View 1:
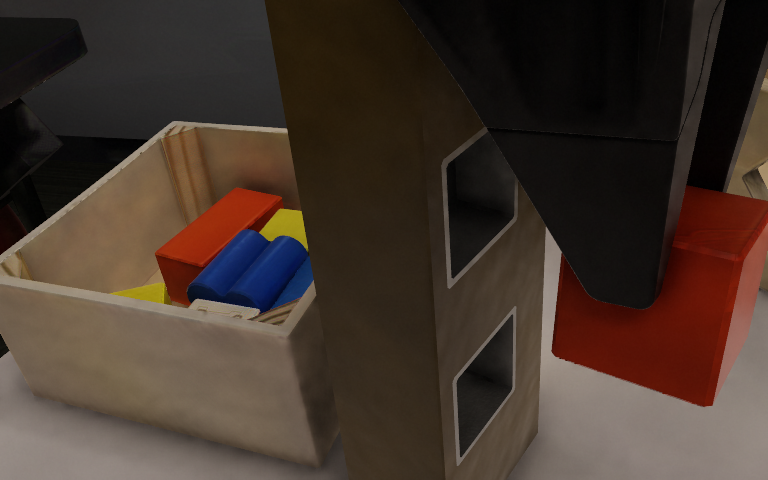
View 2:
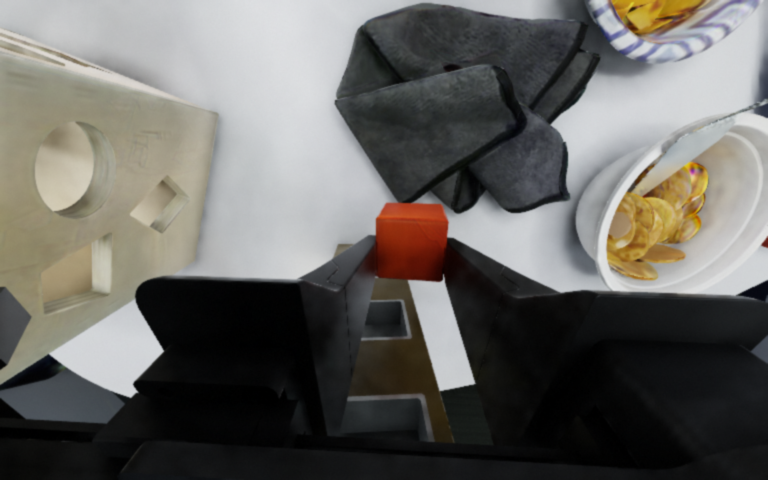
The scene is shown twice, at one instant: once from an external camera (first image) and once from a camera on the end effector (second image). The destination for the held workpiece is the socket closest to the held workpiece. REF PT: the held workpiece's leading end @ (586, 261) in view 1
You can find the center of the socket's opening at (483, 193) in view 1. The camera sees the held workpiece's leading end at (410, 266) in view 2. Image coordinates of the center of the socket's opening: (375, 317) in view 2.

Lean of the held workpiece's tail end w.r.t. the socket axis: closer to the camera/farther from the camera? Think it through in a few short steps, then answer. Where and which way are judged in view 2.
If it were straight, the held workpiece would be seen about 64° from end-on
It's seen about 62° from end-on
Its tail end leans 64 - 62 = 2° closer to the camera, so its leading end points farther from the camera
Answer: closer
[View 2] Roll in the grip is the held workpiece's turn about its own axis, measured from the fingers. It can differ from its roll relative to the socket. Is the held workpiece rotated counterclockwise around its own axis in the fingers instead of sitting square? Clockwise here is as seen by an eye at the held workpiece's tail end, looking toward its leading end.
no
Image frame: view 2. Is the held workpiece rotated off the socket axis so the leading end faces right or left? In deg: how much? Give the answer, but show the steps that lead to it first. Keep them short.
Leading end at (410, 266)
20 mm back along its center line: (411, 228)
If it were straight, that would be at (411, 227)
The difference has a component of 0.2 px left
At about 2.13 px/mm, that's 0.2 / 2.13 = 0.1 mm
Its tail end leans asin(0.1 / 20) = 0° that way
Answer: 0°
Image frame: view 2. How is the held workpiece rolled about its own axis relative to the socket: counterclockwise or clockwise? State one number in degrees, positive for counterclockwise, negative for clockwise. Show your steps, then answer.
Across its leading end, its midline runs from (380, 264) to (440, 267)
Matched to the socket, that would run from (380, 266) to (439, 265)
So it's rolled about 11° clockwise
Answer: -11
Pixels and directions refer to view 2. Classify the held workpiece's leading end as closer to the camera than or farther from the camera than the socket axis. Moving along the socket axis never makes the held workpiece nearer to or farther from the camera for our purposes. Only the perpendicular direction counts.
closer
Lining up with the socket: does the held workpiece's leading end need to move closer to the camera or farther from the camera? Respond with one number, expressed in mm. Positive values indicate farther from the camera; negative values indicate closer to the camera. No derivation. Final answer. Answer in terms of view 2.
0.8
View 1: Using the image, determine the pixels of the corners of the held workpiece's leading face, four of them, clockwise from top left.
(562, 216), (622, 171), (605, 296), (548, 357)
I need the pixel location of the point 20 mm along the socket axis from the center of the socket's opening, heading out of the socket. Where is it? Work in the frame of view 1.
(563, 214)
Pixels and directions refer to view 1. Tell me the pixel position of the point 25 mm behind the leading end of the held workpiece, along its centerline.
(722, 296)
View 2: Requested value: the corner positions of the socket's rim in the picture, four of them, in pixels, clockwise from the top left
(349, 302), (401, 301), (408, 336), (344, 338)
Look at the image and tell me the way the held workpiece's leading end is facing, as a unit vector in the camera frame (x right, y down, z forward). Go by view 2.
[0.00, 0.93, 0.37]
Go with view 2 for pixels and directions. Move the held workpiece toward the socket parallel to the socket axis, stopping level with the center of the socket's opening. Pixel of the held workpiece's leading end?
(407, 319)
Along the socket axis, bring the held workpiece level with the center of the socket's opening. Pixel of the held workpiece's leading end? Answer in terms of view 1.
(444, 220)
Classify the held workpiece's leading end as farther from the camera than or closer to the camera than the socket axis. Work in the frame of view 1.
closer
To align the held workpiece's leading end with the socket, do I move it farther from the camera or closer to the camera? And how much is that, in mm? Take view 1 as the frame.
farther, 15.5 mm
